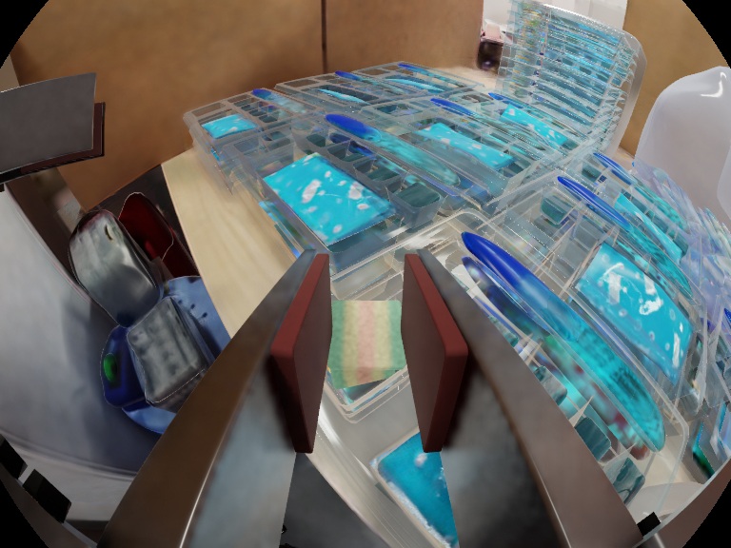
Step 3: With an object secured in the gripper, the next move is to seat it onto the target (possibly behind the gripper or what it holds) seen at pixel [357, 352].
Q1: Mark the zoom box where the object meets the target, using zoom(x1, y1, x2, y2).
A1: zoom(280, 280, 440, 440)
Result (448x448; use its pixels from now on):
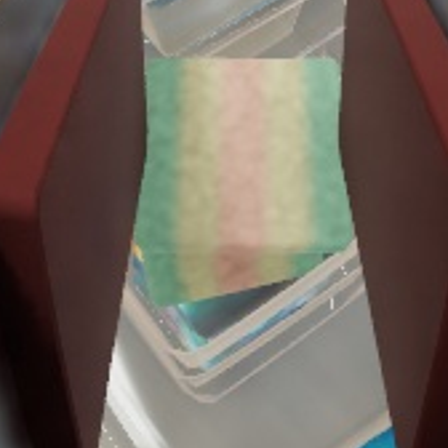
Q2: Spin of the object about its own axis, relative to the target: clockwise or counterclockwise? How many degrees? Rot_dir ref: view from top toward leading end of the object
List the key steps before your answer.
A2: Across its leading end, its midline runs from [141, 157] to [343, 157]
Matched to the target, that would run from [143, 178] to [338, 135]
So it's rolled about 14° clockwise
Answer: clockwise, 14°
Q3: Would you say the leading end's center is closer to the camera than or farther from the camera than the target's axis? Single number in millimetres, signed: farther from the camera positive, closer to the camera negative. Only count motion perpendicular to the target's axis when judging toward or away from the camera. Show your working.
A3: Leading end at [242, 157], target at [218, 203]
Gap along the axis ≈ 16.0 mm
Pushed straight on, it lands at [241, 217]
Its miss has a component of 14.6 px closer to the camera
Scale that way ≈ 7.59 px/mm
Offset = 14.6 / 7.59 = 1.9 mm
Answer: -1.9
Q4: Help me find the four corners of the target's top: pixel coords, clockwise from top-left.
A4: [117, 143], [277, 110], [327, 264], [151, 305]
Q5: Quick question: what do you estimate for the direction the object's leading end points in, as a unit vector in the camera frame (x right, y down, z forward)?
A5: [-0.01, 0.63, 0.77]
